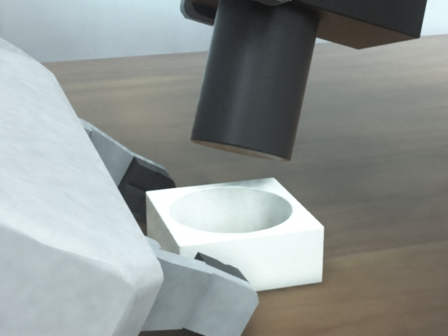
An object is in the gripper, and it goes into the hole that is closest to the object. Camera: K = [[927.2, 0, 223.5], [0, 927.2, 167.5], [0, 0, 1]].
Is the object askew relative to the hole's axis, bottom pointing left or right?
Left
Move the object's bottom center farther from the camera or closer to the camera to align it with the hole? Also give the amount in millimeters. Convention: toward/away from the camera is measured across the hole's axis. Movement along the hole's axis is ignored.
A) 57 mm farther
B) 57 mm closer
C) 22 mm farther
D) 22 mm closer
D
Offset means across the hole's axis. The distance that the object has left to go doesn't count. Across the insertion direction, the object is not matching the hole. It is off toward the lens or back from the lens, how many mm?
Back from the lens, 22 mm.
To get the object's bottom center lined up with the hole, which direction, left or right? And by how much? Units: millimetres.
3 mm left
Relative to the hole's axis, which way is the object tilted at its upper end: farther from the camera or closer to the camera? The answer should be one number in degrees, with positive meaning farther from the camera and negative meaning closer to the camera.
22
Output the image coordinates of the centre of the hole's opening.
[230, 208]
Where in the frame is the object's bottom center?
[240, 151]
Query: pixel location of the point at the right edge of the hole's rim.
[292, 208]
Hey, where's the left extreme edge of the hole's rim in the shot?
[168, 208]
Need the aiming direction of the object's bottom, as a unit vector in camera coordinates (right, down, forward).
[-0.20, 0.98, -0.04]
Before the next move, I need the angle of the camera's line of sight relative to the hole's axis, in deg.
68
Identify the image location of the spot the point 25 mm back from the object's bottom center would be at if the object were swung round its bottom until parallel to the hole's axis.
[240, 81]
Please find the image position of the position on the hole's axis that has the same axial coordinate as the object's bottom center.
[230, 172]
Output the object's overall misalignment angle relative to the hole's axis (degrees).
25
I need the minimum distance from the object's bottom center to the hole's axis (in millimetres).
22
